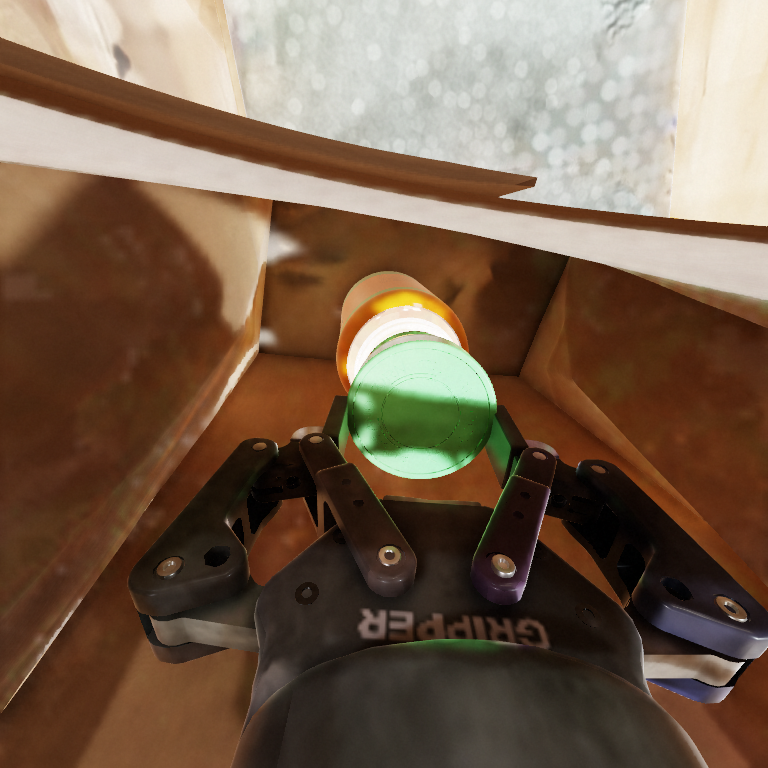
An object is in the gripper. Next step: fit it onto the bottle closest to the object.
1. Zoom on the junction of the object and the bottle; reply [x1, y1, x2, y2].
[310, 250, 560, 500]
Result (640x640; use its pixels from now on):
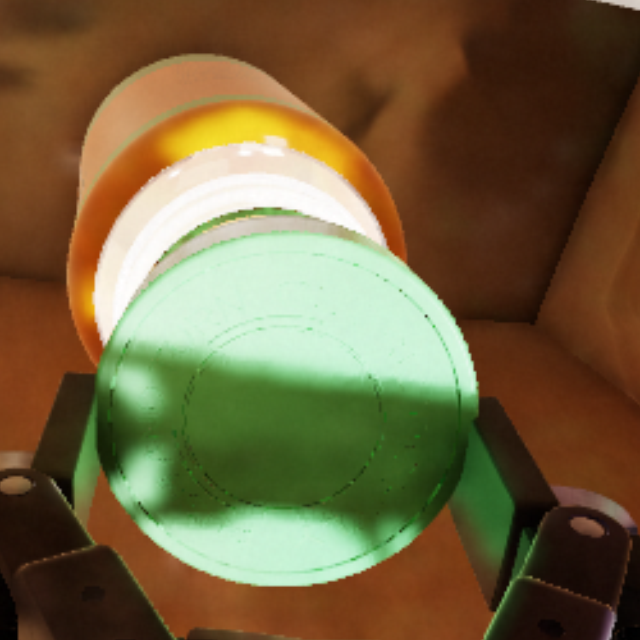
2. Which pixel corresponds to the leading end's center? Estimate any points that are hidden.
(277,384)
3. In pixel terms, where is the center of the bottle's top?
(262,342)
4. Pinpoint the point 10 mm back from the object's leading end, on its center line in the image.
(280,403)
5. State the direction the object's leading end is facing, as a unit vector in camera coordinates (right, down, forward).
[0.04, -0.32, 0.95]
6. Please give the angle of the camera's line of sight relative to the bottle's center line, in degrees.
26°
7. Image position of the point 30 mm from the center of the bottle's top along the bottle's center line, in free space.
(285,406)
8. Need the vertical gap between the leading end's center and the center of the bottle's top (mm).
19.1 mm
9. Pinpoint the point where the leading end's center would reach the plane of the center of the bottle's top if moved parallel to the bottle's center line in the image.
(263,345)
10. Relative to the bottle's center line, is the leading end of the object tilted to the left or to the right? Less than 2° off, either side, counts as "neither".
Right
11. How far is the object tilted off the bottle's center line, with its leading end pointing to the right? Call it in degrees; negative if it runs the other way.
4
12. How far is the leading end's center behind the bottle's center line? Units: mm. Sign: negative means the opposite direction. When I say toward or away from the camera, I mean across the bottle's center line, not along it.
0.8
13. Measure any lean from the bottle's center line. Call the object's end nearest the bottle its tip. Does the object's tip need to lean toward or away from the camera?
It needs to lean toward the camera.
